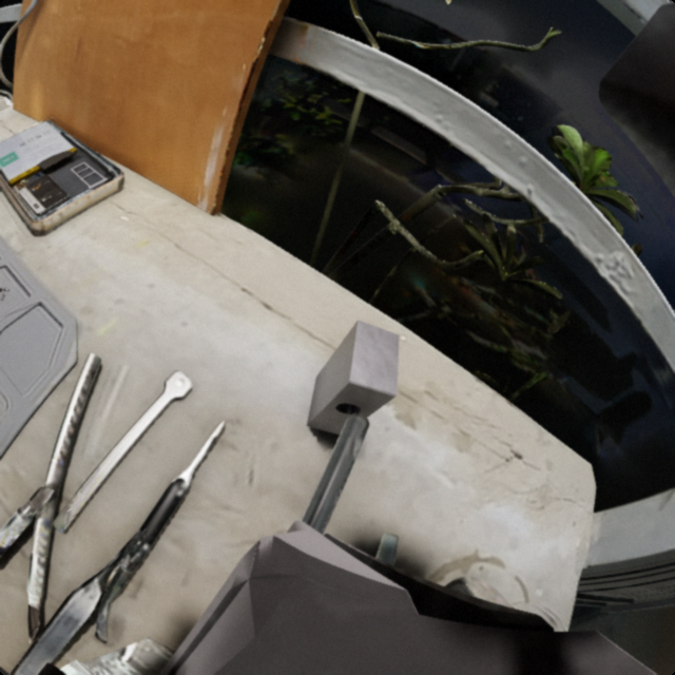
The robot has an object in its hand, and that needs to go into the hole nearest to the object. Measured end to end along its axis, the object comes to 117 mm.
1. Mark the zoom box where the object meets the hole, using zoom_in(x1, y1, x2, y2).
zoom_in(300, 360, 430, 490)
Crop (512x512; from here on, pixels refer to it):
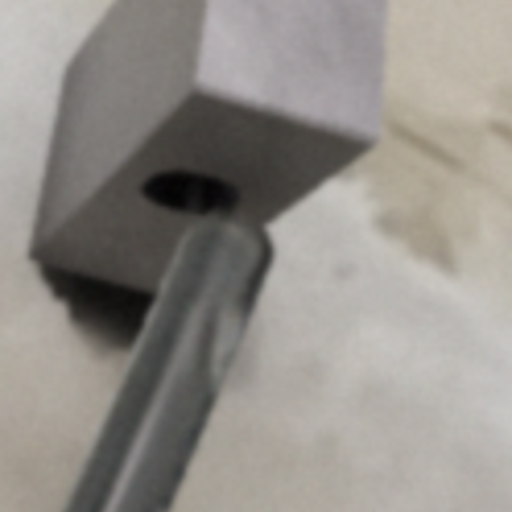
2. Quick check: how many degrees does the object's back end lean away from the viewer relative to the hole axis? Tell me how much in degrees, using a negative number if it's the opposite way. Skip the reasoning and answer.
-1
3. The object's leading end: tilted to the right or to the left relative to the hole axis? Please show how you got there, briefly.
Leading end at [238, 224]
20 mm back along its center line: [162, 402]
If it were straight, that would be at [214, 416]
The difference has a component of 53.3 px to the left
At about 10.7 px/mm, that's 53.3 / 10.7 = 5.0 mm
Its back end leans asin(5.0 / 20) = 14° that way, so its leading end points to the right
Final answer: right
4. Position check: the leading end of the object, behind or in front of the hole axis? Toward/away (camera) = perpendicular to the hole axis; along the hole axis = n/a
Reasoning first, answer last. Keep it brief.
Leading end at [238, 224], hole at [191, 193]
Gap along the axis ≈ 4.4 mm
Pushed straight in, it lands at [242, 185]
Its miss has a component of 14.8 px toward the viewer
Scale that way ≈ 3.97 px/mm
Offset = 14.8 / 3.97 = 3.7 mm
Final answer: in front
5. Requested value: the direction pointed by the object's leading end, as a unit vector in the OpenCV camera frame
[0.38, -0.73, 0.57]
